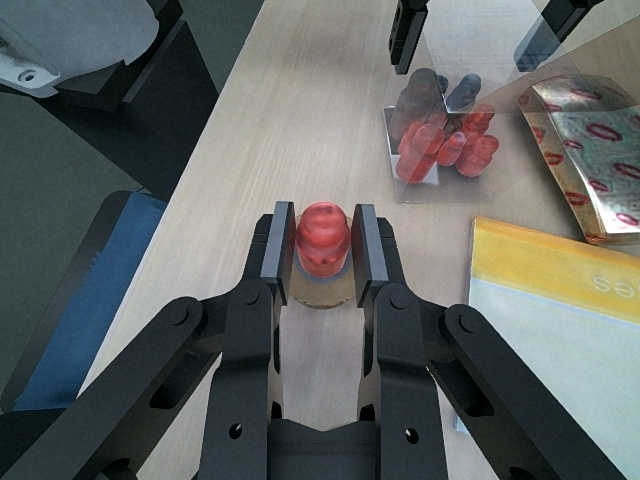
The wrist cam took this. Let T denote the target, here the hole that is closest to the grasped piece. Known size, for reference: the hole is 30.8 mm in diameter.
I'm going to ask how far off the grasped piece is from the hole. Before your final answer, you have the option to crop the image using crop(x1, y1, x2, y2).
crop(270, 210, 370, 310)
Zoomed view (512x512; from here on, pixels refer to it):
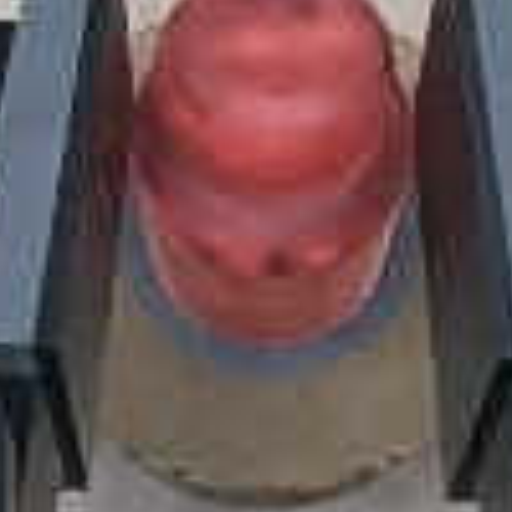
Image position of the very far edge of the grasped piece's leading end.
(270, 123)
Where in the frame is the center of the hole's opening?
(269, 225)
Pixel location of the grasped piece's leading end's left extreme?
(149, 229)
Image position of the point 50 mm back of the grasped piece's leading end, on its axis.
(275, 59)
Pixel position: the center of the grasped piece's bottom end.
(267, 232)
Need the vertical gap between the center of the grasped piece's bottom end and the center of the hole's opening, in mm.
2.6 mm
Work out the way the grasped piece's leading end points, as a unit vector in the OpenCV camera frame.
[0.00, 0.35, 0.94]
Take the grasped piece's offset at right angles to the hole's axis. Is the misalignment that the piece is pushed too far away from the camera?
No
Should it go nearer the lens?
No
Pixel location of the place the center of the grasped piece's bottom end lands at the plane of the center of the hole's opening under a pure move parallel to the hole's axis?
(267, 238)
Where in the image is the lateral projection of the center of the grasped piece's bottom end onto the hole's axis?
(269, 219)
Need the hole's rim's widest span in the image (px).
246 px
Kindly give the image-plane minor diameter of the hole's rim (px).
234 px
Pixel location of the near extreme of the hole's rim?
(266, 348)
